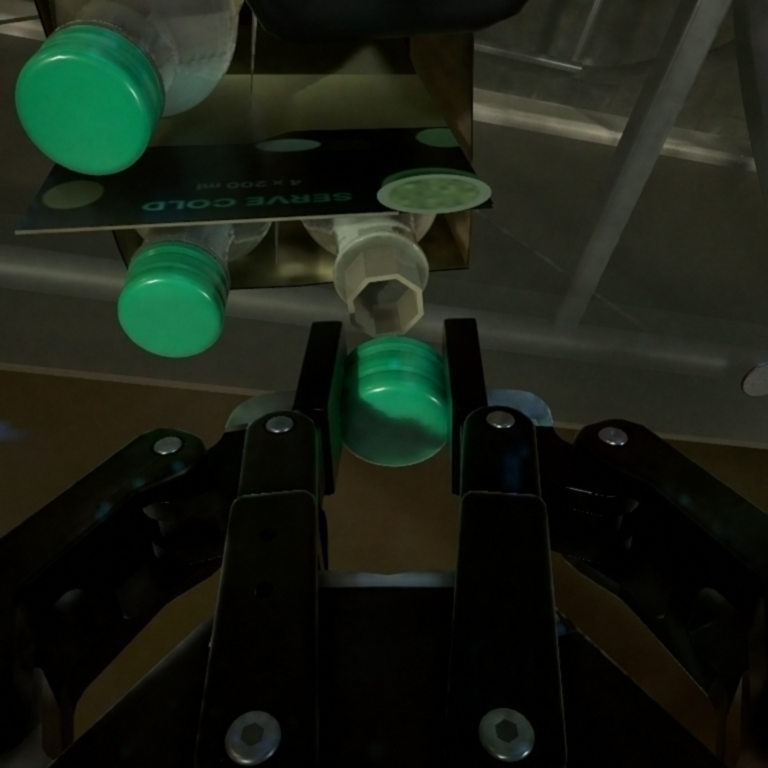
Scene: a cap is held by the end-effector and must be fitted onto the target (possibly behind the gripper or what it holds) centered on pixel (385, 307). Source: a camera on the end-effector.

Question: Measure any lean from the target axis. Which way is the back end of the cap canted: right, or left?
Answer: It's canted left.
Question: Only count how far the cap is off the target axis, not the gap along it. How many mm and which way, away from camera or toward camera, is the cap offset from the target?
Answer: 3 mm away from the camera.
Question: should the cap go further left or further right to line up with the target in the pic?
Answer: further right
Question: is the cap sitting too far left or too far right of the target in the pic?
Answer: too far left
